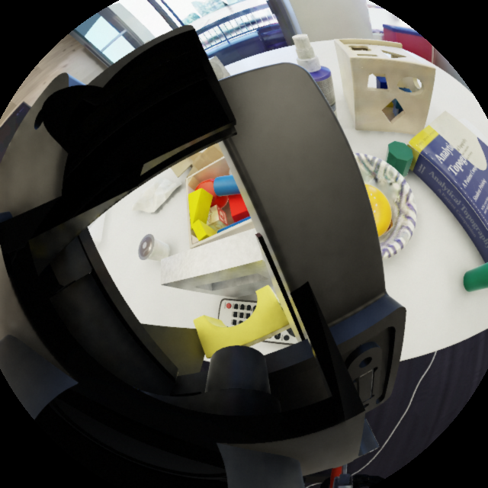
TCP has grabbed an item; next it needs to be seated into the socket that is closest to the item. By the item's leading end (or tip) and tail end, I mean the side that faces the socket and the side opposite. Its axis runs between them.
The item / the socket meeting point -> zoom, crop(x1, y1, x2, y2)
crop(100, 180, 310, 390)
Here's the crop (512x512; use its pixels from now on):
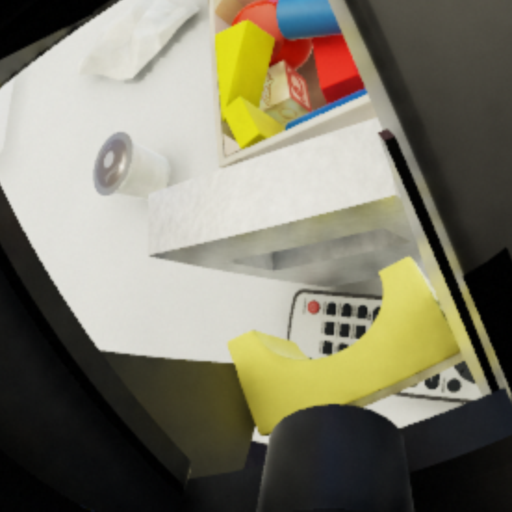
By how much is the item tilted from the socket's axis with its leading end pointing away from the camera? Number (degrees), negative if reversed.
14
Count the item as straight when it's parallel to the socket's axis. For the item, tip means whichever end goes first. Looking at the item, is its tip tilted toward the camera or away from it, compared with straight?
away
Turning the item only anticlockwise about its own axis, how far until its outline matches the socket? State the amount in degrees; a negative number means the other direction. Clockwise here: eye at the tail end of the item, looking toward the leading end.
8
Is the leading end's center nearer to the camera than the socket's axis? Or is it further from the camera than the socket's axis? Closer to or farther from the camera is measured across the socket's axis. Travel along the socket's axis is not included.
nearer
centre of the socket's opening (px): [318, 252]
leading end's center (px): [331, 310]
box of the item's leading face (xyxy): [224, 252, 427, 351]
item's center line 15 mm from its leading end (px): [349, 355]
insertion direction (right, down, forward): [-0.13, -0.91, 0.39]
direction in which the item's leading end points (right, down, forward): [-0.36, -0.75, 0.56]
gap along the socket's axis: 23.1 mm
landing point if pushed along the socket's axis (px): [322, 236]
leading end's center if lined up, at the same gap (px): [326, 316]
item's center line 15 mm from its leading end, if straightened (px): [337, 359]
